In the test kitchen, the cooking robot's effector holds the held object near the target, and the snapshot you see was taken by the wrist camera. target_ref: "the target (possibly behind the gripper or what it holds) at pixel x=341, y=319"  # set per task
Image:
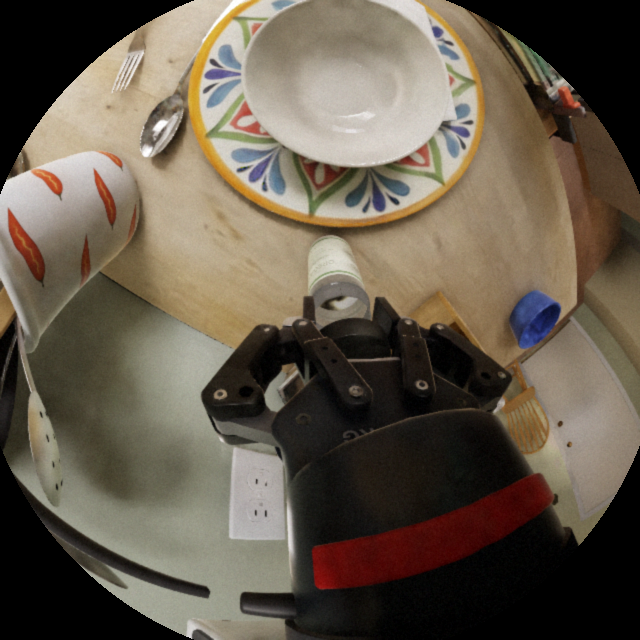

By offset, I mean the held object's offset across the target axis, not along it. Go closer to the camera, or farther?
Closer.
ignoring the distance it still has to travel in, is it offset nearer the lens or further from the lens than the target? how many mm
further from the lens, 4.7 mm
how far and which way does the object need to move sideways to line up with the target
2.2 mm left
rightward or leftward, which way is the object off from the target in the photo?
rightward
